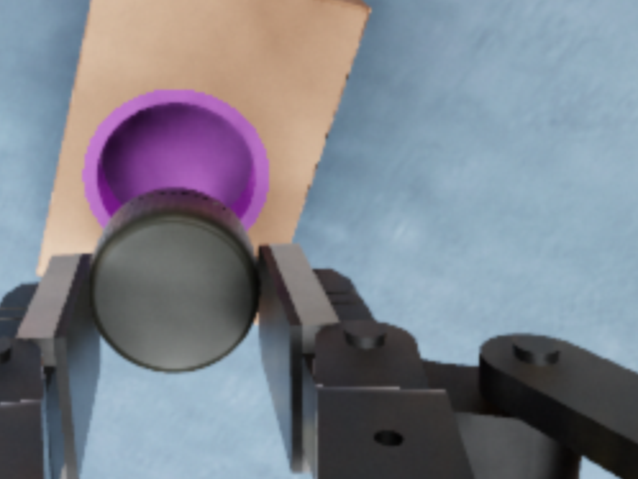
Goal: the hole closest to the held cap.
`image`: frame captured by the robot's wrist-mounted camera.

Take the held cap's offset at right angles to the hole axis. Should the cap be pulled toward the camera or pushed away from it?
pulled
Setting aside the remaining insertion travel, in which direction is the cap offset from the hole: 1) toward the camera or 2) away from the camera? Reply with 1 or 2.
2
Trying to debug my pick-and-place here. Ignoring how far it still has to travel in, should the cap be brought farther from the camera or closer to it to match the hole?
Closer
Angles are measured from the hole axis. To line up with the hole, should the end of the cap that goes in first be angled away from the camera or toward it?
toward
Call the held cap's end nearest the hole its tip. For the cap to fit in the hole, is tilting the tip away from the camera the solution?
No
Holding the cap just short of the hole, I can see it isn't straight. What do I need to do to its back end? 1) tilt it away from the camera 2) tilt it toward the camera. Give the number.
1
